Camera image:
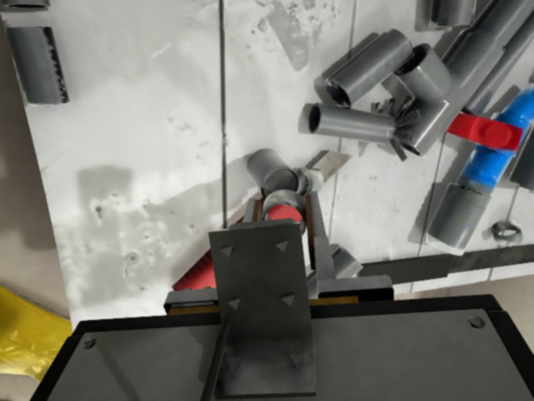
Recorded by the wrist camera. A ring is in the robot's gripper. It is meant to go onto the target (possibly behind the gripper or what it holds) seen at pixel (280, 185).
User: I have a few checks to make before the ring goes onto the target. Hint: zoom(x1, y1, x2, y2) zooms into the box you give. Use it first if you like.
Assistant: zoom(230, 140, 360, 270)
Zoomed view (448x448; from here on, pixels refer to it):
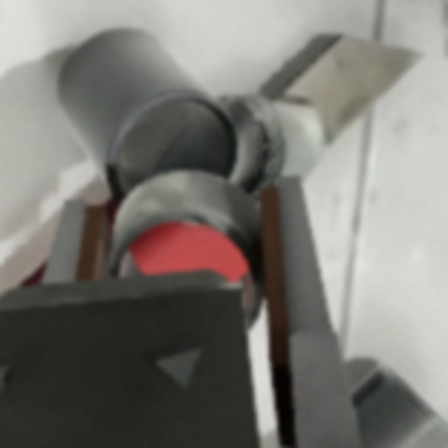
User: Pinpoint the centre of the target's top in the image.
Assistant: (173, 157)
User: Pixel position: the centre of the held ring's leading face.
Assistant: (191, 238)
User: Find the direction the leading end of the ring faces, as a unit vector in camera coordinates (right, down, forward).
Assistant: [0.09, -0.37, 0.93]
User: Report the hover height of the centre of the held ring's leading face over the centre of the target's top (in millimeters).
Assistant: 13.8 mm
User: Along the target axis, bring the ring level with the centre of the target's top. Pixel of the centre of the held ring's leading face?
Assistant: (167, 208)
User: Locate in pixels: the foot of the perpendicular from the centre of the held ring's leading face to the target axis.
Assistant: (197, 185)
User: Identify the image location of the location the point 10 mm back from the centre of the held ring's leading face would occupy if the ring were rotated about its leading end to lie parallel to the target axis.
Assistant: (210, 261)
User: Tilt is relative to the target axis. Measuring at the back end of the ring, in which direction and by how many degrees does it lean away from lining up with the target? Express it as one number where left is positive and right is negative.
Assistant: +21°
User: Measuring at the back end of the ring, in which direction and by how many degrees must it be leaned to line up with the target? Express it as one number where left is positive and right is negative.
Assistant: -21°
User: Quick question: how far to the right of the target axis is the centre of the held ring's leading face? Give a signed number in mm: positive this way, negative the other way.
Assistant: -0.9
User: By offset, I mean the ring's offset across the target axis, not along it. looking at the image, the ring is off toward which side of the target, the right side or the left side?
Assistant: the left side
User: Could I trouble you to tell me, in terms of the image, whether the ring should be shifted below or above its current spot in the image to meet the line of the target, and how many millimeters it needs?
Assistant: Above, 9.7 mm
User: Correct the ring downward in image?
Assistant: No
